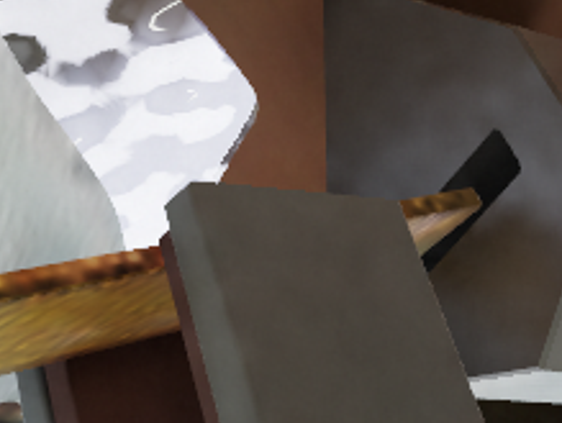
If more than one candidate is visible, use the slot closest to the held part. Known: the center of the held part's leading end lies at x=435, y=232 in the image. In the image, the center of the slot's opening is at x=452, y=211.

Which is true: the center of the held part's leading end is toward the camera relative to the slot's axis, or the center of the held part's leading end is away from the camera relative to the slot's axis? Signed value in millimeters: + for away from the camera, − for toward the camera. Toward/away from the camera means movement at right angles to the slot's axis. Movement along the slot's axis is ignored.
0.1

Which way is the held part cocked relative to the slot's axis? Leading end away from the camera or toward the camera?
away

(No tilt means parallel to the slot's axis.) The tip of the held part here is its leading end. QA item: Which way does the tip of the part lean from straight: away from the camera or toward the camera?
The tip leans 9° away from the camera.

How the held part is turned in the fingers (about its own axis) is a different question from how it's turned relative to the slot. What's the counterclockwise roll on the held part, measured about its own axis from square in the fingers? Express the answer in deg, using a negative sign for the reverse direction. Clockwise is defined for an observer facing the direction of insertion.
2

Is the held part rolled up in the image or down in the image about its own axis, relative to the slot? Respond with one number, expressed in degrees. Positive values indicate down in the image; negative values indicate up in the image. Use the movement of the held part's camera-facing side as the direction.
10

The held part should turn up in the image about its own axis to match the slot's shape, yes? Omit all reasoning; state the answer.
yes

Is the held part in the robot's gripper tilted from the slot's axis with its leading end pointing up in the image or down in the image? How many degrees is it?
up, 13°
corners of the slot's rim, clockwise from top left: x=497, y=125, x=523, y=169, x=409, y=294, x=387, y=250
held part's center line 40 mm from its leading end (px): x=102, y=306
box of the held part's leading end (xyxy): [385, 184, 489, 278]
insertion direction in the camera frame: [0.77, 0.16, 0.62]
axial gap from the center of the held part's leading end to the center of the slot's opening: 1.6 mm
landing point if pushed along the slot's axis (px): x=447, y=234
